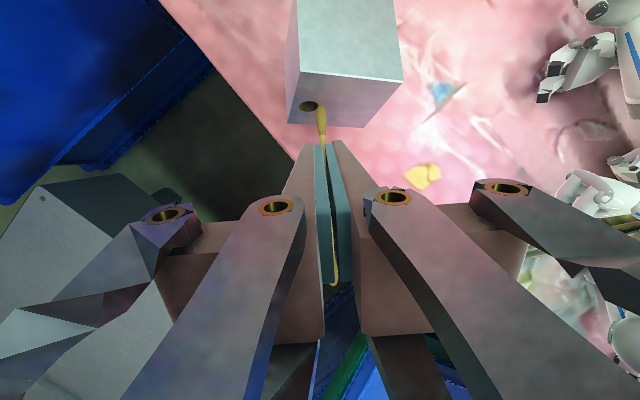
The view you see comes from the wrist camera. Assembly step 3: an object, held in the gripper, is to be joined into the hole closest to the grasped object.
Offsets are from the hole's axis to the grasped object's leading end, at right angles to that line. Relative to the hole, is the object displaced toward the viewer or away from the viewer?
Toward the viewer
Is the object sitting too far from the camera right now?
No
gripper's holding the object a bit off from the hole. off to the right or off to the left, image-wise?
to the right
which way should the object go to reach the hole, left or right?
left
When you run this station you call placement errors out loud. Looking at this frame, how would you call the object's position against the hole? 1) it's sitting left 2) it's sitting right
2
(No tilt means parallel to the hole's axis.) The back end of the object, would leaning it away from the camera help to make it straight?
No
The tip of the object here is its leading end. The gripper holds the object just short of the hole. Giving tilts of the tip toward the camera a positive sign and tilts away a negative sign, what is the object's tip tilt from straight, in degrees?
+7°
